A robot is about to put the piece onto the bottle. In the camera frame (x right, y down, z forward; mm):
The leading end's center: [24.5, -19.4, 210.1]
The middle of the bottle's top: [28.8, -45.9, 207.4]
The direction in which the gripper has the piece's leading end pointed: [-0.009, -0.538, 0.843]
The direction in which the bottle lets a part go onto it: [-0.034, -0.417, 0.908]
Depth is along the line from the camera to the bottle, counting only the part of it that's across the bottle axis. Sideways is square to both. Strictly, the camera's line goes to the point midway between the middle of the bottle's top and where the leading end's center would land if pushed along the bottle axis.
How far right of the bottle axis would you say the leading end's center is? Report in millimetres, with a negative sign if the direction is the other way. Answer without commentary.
-17

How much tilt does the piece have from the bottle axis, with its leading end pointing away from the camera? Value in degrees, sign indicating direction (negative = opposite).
-6

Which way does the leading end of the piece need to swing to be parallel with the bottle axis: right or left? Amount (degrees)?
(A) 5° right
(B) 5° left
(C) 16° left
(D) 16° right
B

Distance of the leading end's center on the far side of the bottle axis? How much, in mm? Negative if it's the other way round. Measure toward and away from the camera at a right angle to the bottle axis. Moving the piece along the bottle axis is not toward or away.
19
